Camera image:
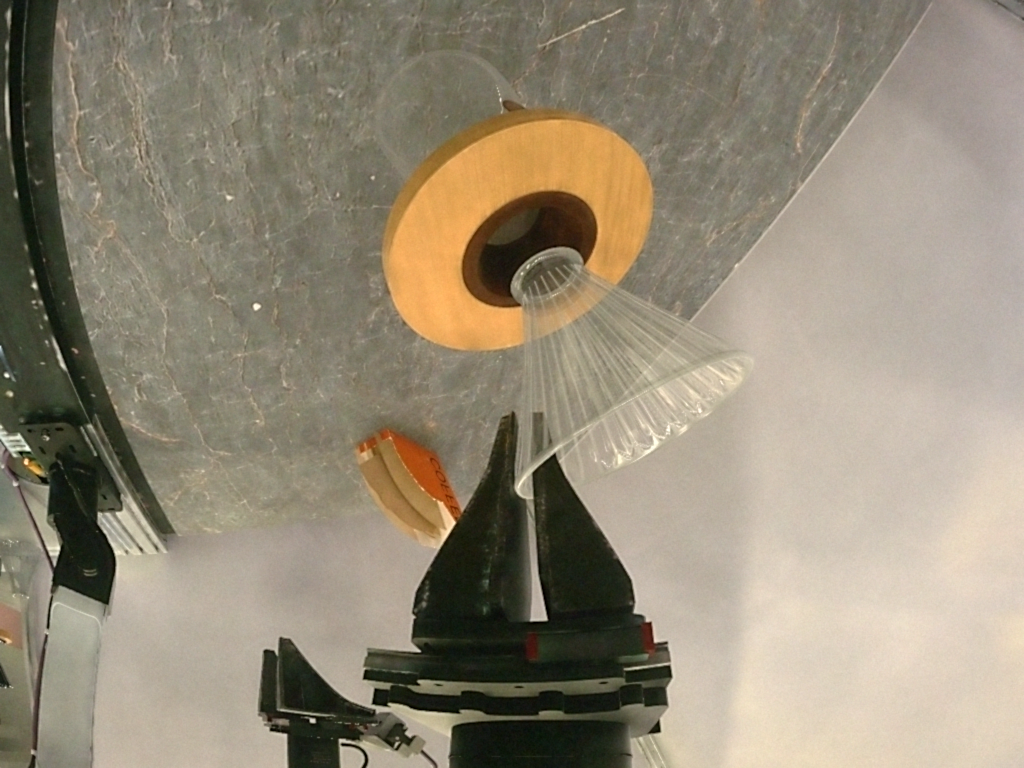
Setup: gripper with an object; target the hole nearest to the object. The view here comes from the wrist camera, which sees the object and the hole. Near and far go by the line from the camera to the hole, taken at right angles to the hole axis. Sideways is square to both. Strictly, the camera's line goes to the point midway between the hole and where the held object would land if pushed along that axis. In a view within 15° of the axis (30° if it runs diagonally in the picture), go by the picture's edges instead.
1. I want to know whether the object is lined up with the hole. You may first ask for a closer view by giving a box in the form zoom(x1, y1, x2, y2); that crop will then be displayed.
zoom(400, 130, 760, 490)
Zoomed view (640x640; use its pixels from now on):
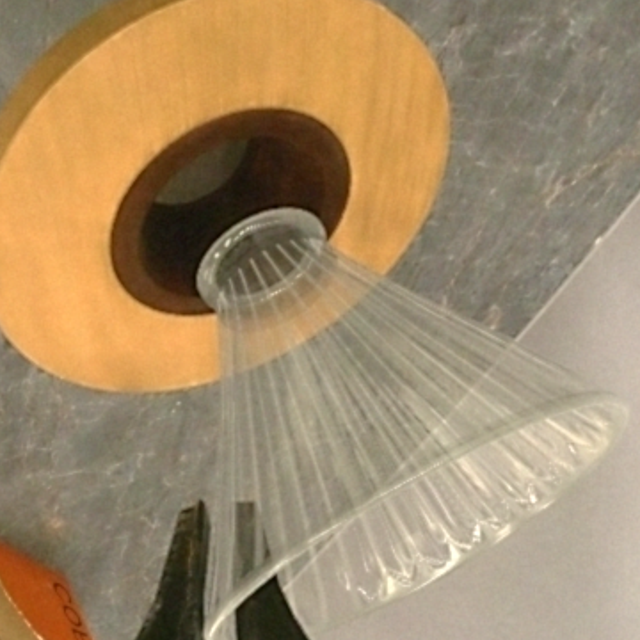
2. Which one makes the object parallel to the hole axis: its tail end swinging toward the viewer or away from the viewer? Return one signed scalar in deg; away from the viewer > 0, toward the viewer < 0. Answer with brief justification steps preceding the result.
If it were straight, the object would be seen about 50° from end-on
It's seen about 55° from end-on
Its tail end leans 55 - 50 = 5° away from the viewer, so its leading end points toward the viewer
=> -5
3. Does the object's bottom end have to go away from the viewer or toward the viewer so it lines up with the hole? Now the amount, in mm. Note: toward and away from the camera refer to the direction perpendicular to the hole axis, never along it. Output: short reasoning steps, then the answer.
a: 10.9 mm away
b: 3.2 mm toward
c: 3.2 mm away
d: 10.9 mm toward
Leading end at (260,258), hole at (236,221)
Gap along the axis ≈ 4.3 mm
Pushed straight in, it lands at (252,247)
Its miss has a component of 30.3 px away from the viewer
Scale that way ≈ 2.77 px/mm
Offset = 30.3 / 2.77 = 10.9 mm
=> d
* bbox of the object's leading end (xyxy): [195, 206, 321, 305]
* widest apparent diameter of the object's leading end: 139 px
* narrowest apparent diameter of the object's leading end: 80 px
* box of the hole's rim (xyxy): [142, 137, 323, 295]
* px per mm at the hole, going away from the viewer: 2.9
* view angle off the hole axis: 47°
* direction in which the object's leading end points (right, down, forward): [-0.39, -0.82, 0.42]
